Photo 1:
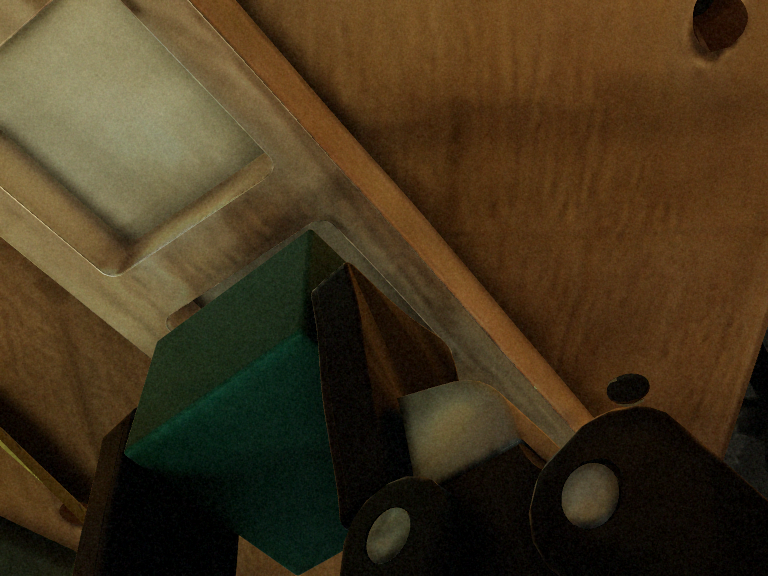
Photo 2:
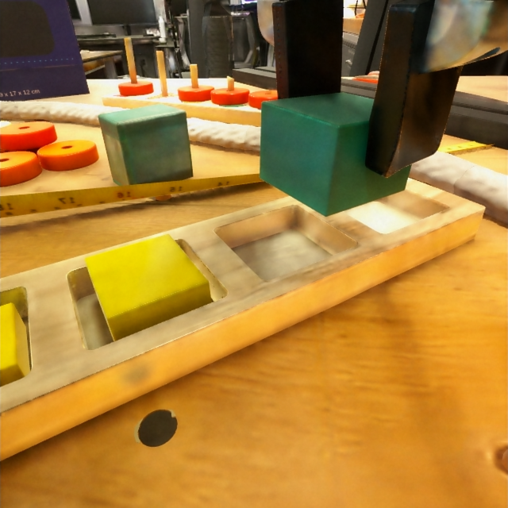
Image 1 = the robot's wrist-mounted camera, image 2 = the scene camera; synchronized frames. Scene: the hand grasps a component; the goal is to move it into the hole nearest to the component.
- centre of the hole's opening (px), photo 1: (311, 339)
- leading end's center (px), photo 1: (308, 354)
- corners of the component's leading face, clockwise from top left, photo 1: (155, 340), (311, 225), (456, 367), (305, 460)
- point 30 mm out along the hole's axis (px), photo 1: (301, 464)
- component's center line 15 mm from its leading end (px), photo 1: (302, 421)
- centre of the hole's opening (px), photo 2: (282, 236)
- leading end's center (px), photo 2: (329, 184)
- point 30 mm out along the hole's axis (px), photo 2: (285, 154)
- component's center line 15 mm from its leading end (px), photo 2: (337, 137)
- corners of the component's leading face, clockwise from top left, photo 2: (258, 178), (333, 160), (405, 191), (325, 218)
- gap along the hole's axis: 20.6 mm
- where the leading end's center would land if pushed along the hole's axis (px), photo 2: (324, 239)
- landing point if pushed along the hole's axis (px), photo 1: (314, 275)

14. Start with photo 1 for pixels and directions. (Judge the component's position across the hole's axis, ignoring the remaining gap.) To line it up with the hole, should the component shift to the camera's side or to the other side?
the other side

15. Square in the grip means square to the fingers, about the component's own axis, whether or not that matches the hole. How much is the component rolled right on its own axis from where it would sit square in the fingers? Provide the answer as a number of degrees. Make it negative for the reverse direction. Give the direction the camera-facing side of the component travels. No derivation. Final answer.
-1

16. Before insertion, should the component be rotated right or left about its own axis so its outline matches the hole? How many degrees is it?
3 deg right

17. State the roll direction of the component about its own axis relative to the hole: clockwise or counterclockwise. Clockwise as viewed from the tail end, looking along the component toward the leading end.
counterclockwise

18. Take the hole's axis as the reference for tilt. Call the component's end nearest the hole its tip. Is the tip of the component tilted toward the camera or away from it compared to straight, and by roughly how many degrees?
Away from the camera, 2°

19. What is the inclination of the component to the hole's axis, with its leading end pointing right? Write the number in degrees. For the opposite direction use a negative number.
0
